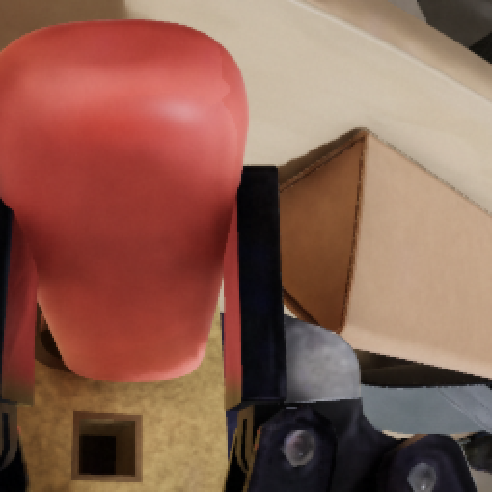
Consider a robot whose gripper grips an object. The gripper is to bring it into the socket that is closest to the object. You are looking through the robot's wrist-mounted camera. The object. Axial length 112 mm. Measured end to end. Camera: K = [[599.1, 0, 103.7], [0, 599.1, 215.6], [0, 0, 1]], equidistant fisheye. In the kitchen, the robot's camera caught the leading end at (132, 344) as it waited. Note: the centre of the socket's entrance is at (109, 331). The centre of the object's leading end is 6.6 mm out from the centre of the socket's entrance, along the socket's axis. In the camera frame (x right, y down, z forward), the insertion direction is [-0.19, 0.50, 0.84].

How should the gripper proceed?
Swing the object's back end 15.0 degrees right, pivoting on its leading end. Shift the object 5 mm left and 6 mm up in the image. Then guide it straight in.
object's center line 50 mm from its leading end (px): (126, 267)
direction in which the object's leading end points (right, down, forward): [0.07, 0.52, 0.85]
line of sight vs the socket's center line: 22.7 degrees
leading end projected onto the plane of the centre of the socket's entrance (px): (127, 351)
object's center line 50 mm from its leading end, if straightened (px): (187, 270)
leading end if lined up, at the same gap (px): (114, 324)
